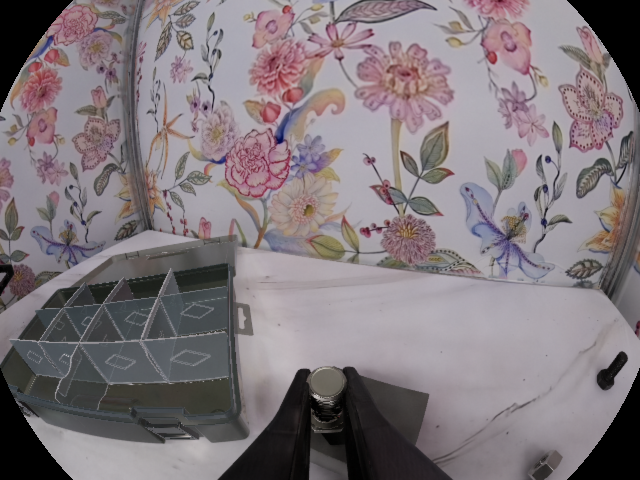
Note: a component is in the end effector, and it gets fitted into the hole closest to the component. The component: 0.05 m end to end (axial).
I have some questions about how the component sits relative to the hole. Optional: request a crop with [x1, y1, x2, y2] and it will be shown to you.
[240, 310, 390, 460]
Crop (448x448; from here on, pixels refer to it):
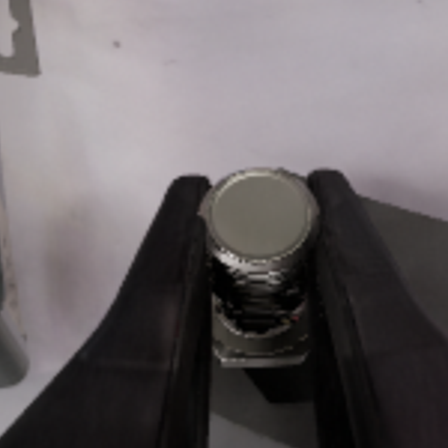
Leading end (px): (259, 309)
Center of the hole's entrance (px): (307, 340)

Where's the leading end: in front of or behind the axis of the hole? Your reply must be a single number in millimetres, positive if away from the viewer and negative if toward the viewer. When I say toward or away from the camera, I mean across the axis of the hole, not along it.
2

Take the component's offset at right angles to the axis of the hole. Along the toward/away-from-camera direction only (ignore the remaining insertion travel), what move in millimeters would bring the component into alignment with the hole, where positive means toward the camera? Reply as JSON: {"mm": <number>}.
{"mm": 2}
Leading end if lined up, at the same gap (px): (308, 320)
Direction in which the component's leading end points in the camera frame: [0.02, 0.83, 0.56]

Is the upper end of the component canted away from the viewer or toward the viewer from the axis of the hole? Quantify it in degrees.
11° toward

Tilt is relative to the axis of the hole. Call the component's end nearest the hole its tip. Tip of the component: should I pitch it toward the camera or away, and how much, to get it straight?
Toward, 11°
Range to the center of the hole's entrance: 14.8 cm
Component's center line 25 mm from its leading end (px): (259, 271)

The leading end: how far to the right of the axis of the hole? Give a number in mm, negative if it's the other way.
-9

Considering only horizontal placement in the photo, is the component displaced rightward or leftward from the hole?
It's displaced leftward.
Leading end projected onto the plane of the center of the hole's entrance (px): (260, 329)
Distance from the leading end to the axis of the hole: 9 mm
